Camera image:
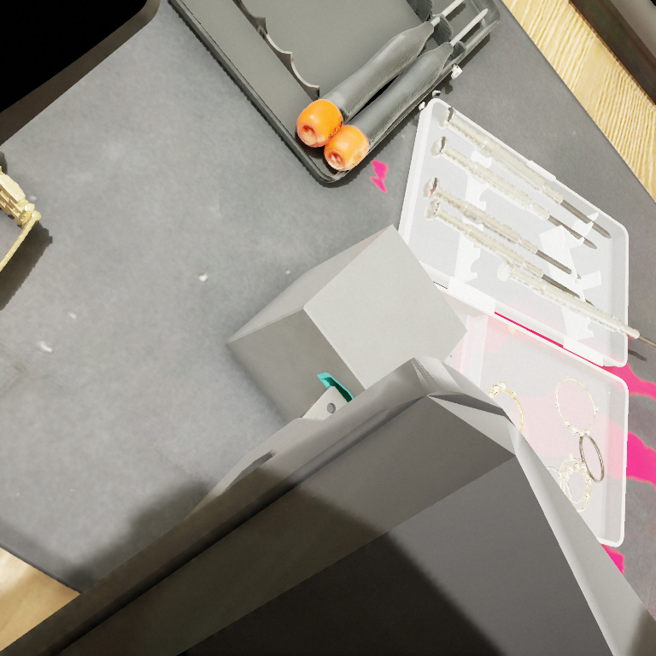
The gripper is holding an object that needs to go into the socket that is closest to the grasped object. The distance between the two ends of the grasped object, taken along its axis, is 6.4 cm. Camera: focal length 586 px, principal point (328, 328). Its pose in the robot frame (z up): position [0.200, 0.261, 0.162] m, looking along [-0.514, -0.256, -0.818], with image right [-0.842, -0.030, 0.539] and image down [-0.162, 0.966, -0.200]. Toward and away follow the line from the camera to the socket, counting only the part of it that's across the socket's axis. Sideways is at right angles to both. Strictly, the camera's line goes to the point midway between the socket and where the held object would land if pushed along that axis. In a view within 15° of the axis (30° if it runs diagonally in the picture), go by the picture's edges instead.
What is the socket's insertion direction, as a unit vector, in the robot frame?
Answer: [-0.68, -0.73, 0.00]
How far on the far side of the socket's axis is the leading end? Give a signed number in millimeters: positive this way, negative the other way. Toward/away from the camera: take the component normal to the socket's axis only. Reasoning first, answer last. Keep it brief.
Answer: Leading end at (341, 395), socket at (342, 395)
Gap along the axis ≈ 1.4 mm
Pushed straight in, it lands at (345, 391)
Its miss has a component of 5.2 px to the near side
Scale that way ≈ 2.22 px/mm
Offset = 5.2 / 2.22 = 2.3 mm
=> -2.3
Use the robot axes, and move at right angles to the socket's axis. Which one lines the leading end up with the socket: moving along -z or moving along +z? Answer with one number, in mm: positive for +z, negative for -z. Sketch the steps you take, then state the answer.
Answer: Move right ≈ 0.3 mm, along [-0.68, 0.64, 0.34]
Move to the far side ≈ 2.3 mm, along [-0.25, 0.24, -0.94]
z: 0.3 × 0.34 + 2.3 × -0.94 = -2.1 mm
=> -2.1
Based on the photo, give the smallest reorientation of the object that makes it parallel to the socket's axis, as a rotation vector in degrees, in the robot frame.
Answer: [0, 0, 0]
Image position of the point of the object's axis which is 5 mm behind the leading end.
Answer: (327, 411)
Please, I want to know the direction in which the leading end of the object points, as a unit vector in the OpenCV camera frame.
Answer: [0.59, -0.60, 0.54]
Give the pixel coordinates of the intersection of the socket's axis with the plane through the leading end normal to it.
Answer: (338, 400)
